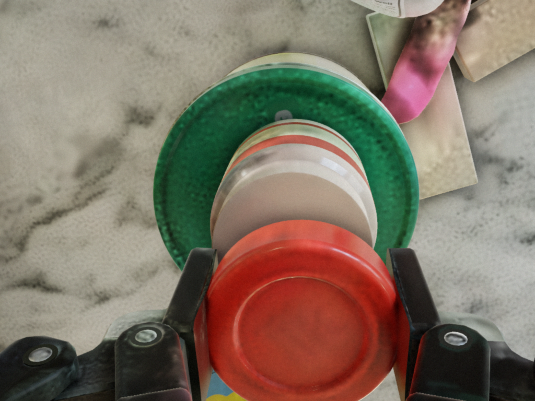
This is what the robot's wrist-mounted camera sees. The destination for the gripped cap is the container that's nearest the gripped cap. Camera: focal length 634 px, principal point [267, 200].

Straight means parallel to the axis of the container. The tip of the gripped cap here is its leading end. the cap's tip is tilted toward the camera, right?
yes
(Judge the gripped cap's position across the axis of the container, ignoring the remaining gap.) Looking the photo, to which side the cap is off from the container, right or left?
Right
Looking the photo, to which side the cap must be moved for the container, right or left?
Left
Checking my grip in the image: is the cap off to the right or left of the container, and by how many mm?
Right, 2.8 mm
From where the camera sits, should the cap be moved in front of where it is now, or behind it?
in front
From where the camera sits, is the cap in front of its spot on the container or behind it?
behind
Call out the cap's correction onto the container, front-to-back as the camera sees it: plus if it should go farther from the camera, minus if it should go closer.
-10.2 mm
